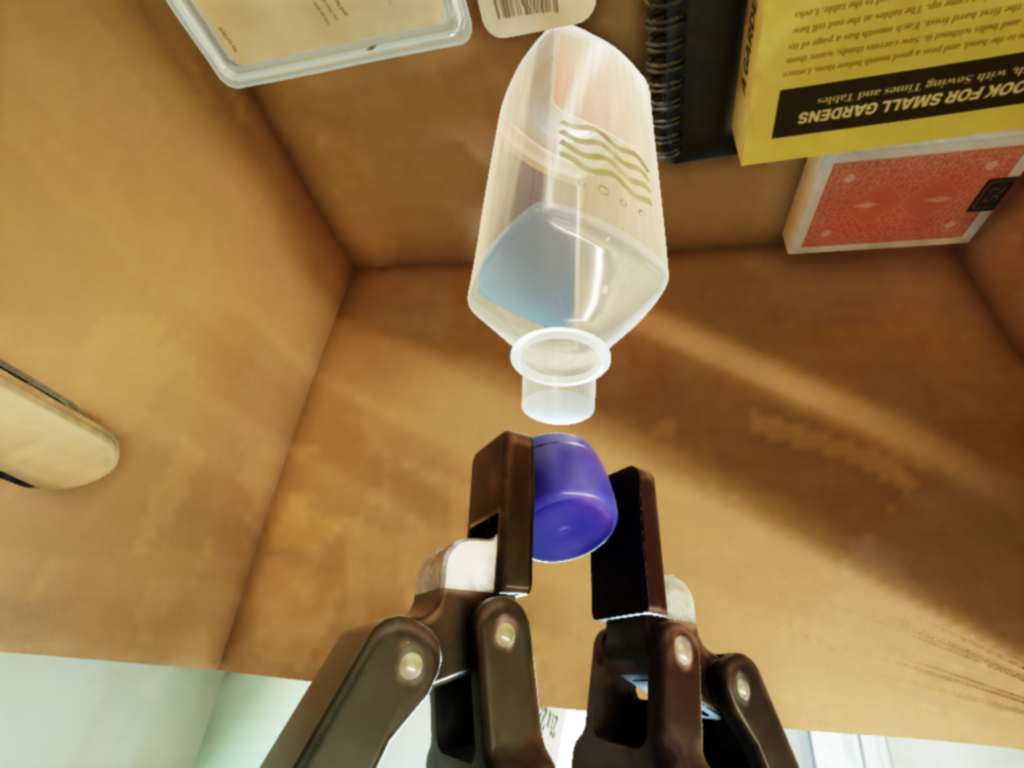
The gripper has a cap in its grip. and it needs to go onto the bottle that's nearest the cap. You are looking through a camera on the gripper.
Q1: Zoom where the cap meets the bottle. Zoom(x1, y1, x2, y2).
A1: zoom(420, 330, 700, 610)
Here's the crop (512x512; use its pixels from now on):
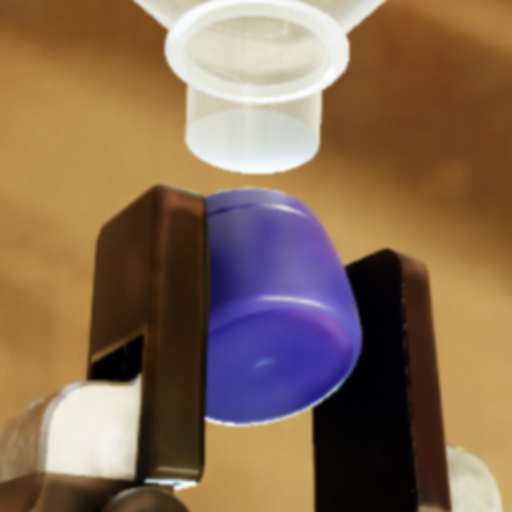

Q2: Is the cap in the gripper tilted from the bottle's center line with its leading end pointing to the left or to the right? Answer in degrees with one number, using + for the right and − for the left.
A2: -15

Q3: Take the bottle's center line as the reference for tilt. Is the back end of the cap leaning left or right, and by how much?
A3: Right, 15°

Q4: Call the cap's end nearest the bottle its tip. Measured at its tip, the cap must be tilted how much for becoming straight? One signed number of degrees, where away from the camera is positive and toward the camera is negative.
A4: -22°

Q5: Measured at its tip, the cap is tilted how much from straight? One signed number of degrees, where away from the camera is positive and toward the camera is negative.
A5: +22°

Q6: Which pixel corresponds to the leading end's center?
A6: [232, 255]

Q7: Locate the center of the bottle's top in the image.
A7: [251, 143]

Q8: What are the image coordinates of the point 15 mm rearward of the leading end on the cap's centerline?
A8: [254, 329]

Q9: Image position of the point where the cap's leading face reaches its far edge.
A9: [238, 316]

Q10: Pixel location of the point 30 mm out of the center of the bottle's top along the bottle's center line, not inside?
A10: [243, 314]

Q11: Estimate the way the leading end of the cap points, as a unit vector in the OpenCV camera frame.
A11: [-0.16, -0.58, 0.80]

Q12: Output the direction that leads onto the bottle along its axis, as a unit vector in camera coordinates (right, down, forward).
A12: [0.09, -0.85, 0.52]

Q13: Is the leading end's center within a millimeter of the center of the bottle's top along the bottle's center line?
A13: no

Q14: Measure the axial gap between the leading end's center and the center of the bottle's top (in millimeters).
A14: 20.6 mm

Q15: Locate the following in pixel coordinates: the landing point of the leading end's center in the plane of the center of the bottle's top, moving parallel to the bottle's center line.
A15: [238, 142]

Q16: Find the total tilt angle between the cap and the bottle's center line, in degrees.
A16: 27°
